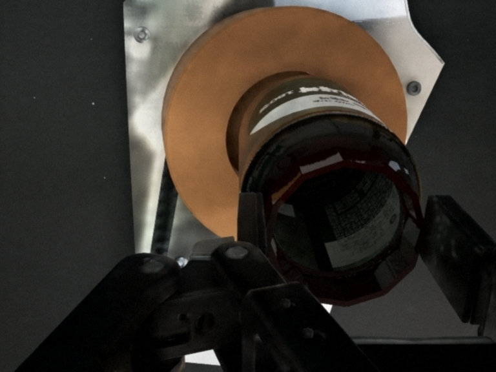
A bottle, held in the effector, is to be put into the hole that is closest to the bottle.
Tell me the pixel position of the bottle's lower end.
[302, 137]
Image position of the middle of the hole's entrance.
[290, 137]
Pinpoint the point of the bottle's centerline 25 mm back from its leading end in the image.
[309, 152]
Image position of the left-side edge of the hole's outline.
[225, 140]
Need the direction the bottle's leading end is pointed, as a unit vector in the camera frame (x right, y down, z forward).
[-0.02, -0.35, 0.94]
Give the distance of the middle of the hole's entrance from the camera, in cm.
28.0 cm
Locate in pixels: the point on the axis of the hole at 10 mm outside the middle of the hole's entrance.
[296, 142]
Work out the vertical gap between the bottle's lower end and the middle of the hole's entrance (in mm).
10.0 mm
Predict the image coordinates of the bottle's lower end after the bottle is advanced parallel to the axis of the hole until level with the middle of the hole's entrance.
[297, 133]
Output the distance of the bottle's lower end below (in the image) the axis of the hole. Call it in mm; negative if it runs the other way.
-2.0
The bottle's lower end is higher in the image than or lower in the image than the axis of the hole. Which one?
Higher
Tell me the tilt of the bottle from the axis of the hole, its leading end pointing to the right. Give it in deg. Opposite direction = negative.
+10
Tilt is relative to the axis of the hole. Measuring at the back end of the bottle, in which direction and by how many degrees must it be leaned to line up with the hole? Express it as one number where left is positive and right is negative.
-10°
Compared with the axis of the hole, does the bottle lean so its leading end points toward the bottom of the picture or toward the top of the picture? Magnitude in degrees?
Up, 3 degrees
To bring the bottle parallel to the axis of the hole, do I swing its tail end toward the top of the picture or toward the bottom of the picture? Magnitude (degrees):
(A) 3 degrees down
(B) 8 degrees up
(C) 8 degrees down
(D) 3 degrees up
D
